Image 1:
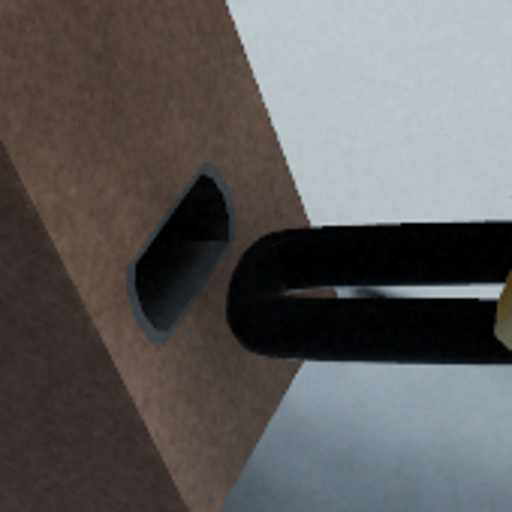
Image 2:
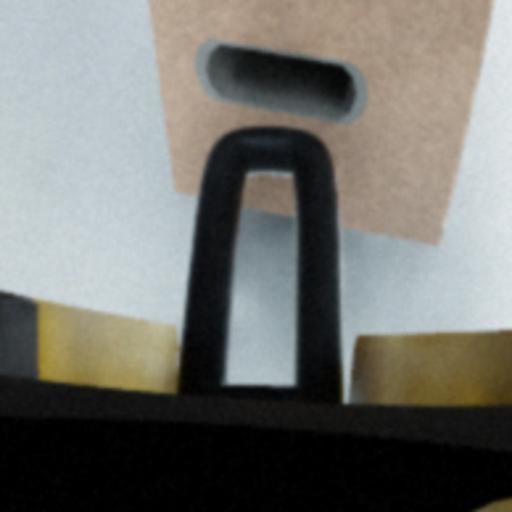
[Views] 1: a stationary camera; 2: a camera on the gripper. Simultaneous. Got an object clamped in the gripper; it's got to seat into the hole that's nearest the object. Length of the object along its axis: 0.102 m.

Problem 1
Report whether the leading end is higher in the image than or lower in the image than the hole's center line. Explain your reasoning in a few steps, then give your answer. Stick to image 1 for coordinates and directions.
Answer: Leading end at [230, 293], hole at [184, 251]
Gap along the axis ≈ 4.2 mm
Pushed straight in, it lands at [201, 292]
Its miss has a component of 40.8 px toward the bottom of the picture
Scale that way ≈ 8.08 px/mm
Offset = 40.8 / 8.08 = 5.0 mm
Answer: Lower
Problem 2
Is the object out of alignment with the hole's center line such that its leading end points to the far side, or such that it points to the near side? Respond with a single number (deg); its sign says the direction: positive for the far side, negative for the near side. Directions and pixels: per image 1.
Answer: -16
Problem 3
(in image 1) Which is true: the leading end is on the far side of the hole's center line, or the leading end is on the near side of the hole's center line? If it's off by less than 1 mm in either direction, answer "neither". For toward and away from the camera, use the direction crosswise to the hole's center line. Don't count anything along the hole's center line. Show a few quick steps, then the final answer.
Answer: Image 1: leading end at [230, 293], hole at [184, 251]
Image 2: leading end at [271, 132], hole at [279, 82]
Let g be the gap along the axis, d the offset away from image 1's camera, and s the offset downward in image 1
s ≈ 5.0 mm
In image 1 it looks 5.5 mm out along the axis: 0.83 g + 0.56 d - 0.01 s = 5.5
In image 2 it looks 1.5 mm across the axis (right is positive): 0.92 d - 0.4 s = 1.5
Solving: g = 4.1 mm, d = 3.8 mm
Answer: Far side
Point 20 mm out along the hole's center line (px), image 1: [329, 251]
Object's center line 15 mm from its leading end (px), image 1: [350, 292]
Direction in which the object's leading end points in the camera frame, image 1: [-0.96, 0.01, 0.29]
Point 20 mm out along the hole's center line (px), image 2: [239, 182]
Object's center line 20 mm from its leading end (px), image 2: [265, 254]
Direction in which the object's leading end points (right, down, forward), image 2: [0.04, -0.79, 0.61]
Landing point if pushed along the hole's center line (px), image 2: [278, 113]
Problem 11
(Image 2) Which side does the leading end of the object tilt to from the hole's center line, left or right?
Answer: Left
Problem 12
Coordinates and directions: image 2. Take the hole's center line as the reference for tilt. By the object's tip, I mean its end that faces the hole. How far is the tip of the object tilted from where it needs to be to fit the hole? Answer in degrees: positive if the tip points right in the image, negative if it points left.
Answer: -15°
